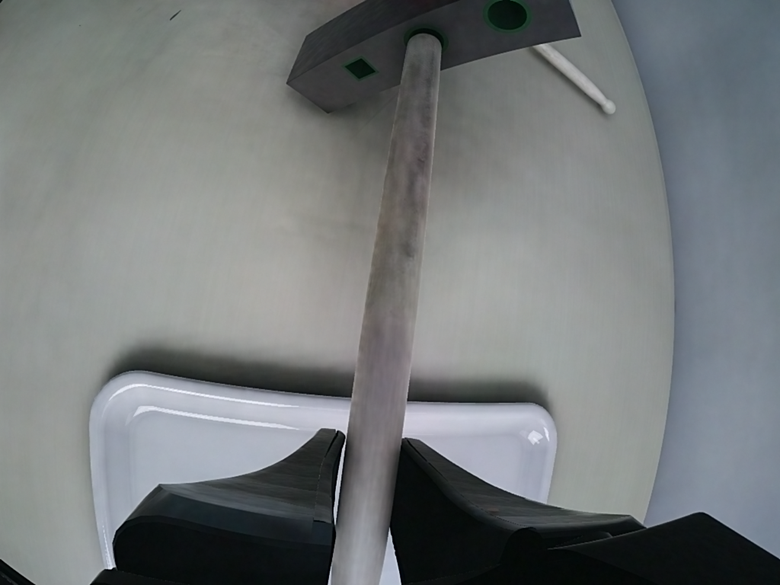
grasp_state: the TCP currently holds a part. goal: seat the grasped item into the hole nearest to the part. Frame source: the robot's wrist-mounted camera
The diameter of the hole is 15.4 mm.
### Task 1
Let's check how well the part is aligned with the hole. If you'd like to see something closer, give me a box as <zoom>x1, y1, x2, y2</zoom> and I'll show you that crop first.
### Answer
<zoom>350, 0, 480, 130</zoom>
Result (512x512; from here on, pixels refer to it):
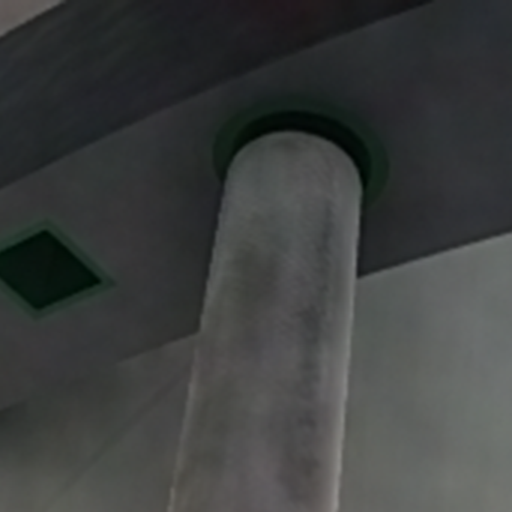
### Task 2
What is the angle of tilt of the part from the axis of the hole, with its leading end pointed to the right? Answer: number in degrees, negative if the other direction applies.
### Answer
-1
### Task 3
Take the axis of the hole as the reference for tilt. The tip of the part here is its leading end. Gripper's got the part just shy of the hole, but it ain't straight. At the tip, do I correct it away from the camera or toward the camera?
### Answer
Toward
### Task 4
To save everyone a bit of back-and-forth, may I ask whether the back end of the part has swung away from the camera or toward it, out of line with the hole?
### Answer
Toward
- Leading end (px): (295, 172)
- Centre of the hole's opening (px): (300, 163)
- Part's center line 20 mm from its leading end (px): (281, 281)
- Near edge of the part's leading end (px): (302, 124)
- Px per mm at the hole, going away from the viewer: 6.5
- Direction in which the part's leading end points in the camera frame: [0.13, -0.96, 0.26]
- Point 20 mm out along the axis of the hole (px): (282, 281)
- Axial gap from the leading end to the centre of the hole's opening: 1 mm
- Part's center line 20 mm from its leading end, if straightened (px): (276, 292)
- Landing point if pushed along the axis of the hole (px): (296, 164)
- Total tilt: 5 degrees
